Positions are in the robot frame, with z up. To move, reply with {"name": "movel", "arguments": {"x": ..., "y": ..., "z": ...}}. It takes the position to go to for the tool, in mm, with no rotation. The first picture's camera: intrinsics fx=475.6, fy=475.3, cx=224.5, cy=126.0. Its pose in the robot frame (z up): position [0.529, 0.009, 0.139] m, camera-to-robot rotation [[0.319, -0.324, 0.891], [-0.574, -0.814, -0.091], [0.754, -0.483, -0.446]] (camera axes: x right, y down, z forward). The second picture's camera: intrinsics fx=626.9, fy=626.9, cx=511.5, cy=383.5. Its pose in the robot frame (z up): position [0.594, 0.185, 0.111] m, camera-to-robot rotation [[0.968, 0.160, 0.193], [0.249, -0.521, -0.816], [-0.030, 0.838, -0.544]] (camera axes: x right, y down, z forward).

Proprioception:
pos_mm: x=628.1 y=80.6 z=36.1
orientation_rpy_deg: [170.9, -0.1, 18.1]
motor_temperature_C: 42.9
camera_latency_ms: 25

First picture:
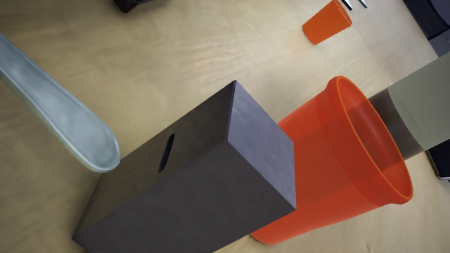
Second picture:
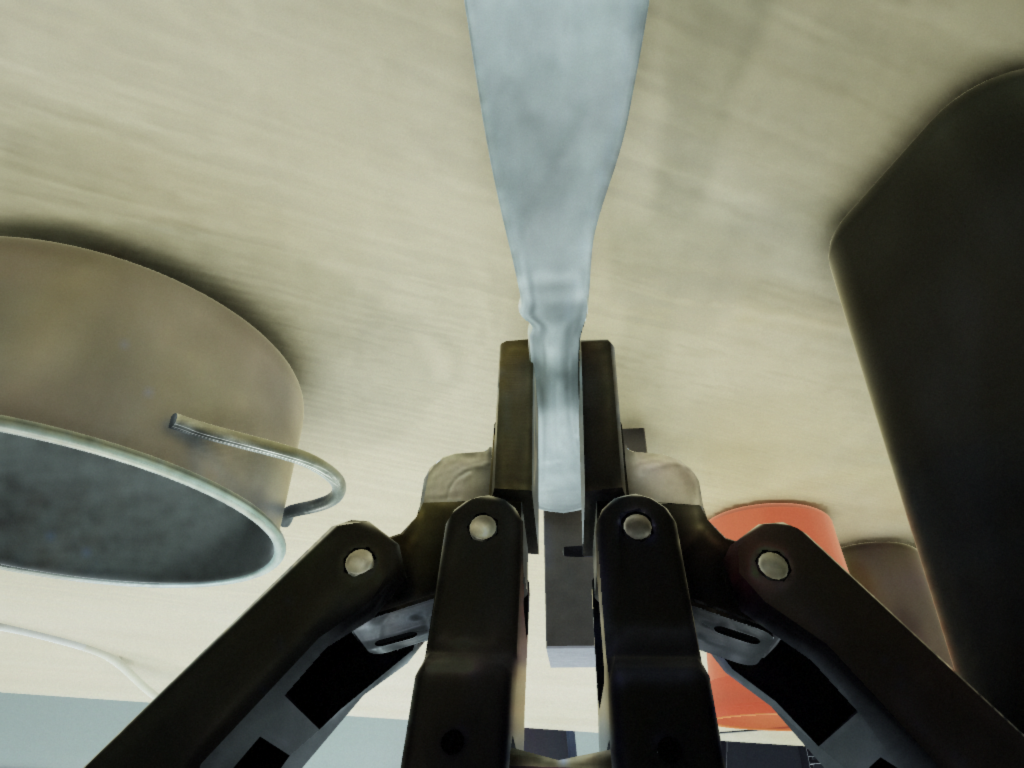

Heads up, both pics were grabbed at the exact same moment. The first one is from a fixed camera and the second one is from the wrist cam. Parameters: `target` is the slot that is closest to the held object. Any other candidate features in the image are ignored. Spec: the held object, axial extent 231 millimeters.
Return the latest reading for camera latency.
25 ms
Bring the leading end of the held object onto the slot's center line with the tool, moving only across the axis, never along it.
{"name": "movel", "arguments": {"x": 637.7, "y": 84.0, "z": 46.2}}
